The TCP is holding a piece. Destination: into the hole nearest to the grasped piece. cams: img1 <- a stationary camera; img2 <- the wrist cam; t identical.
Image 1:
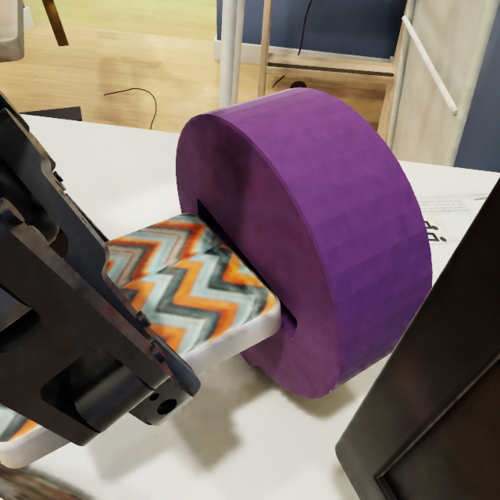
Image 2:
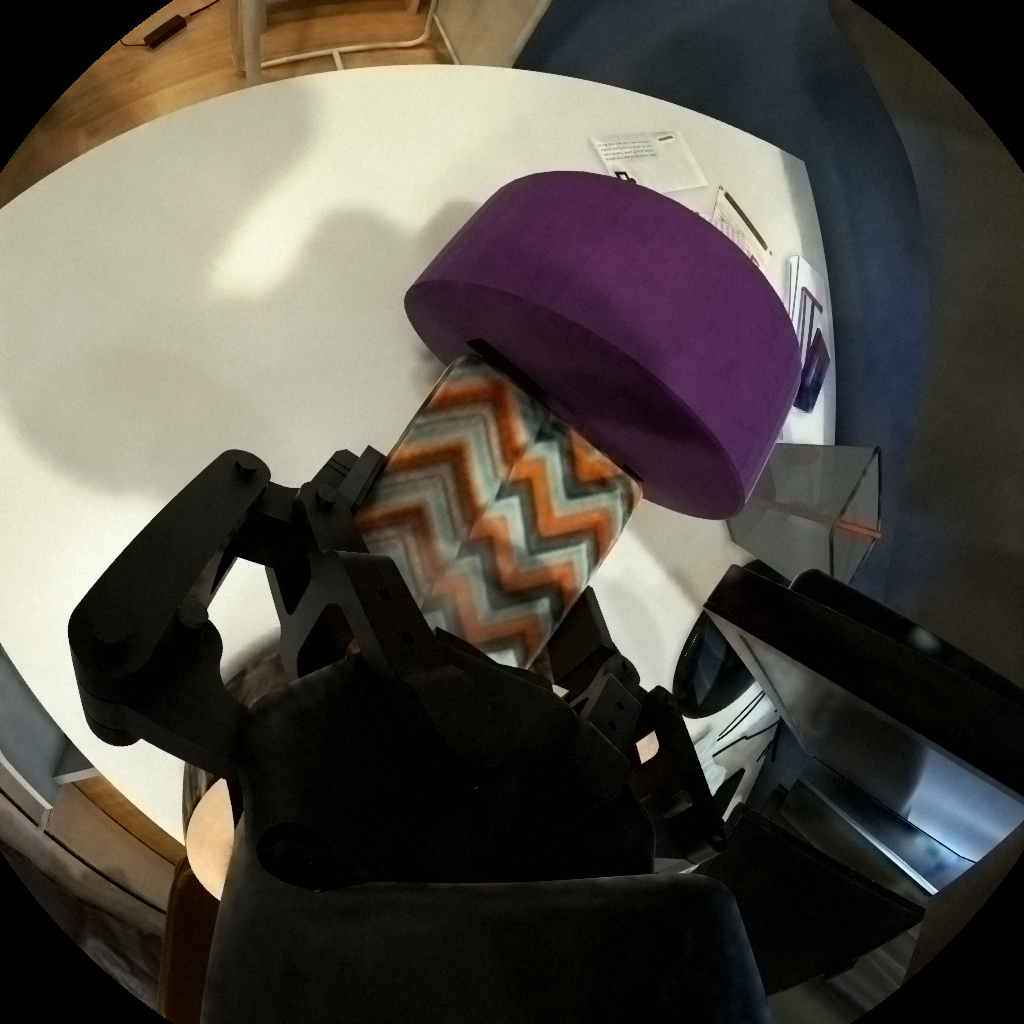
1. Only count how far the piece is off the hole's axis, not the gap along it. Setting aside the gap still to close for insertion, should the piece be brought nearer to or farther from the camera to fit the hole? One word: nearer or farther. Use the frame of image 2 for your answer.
farther
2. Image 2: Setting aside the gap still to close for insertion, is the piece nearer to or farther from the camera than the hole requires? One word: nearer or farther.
nearer
